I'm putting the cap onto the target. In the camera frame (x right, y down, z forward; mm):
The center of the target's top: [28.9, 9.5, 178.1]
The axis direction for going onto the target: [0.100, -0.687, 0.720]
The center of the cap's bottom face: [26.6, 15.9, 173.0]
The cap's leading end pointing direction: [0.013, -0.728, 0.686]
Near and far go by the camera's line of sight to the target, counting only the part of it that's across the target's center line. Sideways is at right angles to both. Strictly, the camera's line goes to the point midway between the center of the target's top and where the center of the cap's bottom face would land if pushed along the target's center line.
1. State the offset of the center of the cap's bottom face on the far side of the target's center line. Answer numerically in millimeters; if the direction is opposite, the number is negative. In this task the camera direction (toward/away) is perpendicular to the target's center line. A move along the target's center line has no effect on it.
+1.0

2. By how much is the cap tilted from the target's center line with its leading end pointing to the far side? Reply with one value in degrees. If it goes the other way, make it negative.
-4

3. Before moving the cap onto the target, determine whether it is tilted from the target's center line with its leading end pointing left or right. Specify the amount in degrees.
5 degrees left

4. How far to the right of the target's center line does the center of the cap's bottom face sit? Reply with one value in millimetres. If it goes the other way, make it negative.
-1.6
